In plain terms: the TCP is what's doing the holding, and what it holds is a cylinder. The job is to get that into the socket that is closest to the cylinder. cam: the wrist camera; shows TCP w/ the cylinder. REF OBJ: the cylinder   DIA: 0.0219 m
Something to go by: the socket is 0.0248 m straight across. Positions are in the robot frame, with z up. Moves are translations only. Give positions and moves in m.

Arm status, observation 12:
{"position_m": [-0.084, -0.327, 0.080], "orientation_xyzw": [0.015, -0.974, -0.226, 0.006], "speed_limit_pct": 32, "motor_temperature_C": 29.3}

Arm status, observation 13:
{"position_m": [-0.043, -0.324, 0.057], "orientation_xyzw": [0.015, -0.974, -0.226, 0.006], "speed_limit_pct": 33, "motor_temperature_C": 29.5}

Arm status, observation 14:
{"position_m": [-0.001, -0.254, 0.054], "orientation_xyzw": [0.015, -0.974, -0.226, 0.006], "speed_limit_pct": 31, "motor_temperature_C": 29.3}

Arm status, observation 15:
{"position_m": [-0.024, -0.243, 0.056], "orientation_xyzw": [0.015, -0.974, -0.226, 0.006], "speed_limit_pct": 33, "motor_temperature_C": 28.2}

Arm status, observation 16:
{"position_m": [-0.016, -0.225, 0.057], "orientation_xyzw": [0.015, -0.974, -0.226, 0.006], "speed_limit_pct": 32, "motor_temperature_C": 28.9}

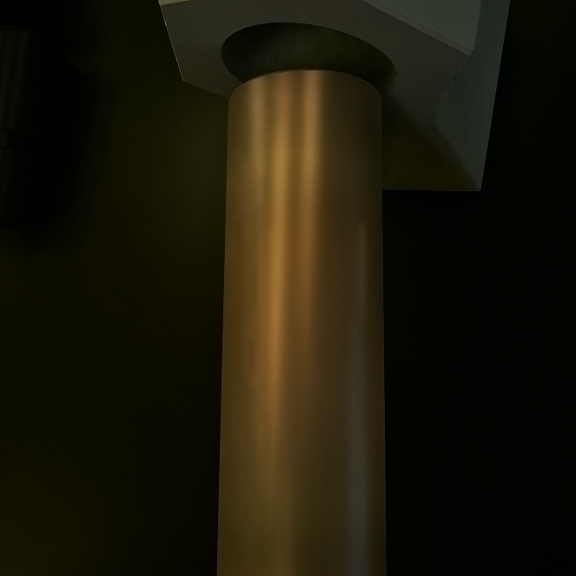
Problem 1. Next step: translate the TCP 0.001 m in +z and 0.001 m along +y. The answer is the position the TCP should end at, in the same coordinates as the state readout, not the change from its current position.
[-0.016, -0.224, 0.058]
